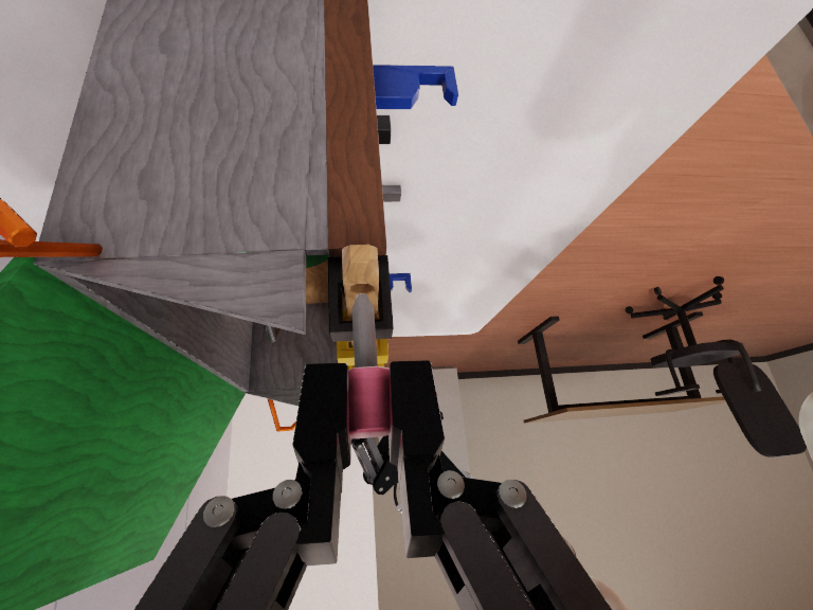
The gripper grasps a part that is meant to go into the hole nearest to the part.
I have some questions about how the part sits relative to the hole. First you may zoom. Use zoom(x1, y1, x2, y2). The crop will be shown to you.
zoom(240, 160, 500, 420)
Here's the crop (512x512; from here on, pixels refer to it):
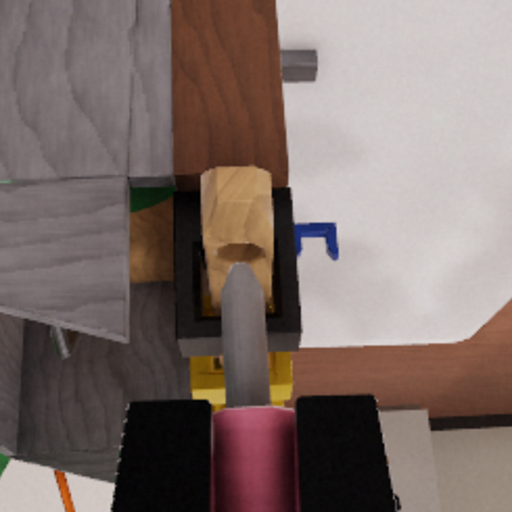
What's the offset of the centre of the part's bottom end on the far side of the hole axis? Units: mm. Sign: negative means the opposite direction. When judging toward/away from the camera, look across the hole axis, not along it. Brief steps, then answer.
Leading end at (240, 264), hole at (239, 253)
Gap along the axis ≈ 5.4 mm
Pushed straight in, it lands at (238, 224)
Its miss has a component of 29.1 px nearer to the camera
Scale that way ≈ 3.32 px/mm
Offset = 29.1 / 3.32 = 8.8 mm
Answer: -8.8
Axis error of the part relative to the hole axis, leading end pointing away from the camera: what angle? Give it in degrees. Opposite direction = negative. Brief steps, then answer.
Leading end at (240, 264)
20 mm back along its center line: (249, 428)
If it were straight, that would be at (248, 429)
The difference has a component of 0.7 px nearer to the camera
At about 1.86 px/mm, that's 0.7 / 1.86 = 0.4 mm
Its back end leans asin(0.4 / 20) = 1° that way, so its leading end points further from the camera
Answer: 1
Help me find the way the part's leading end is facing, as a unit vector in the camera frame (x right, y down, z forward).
[-0.09, -0.92, 0.38]
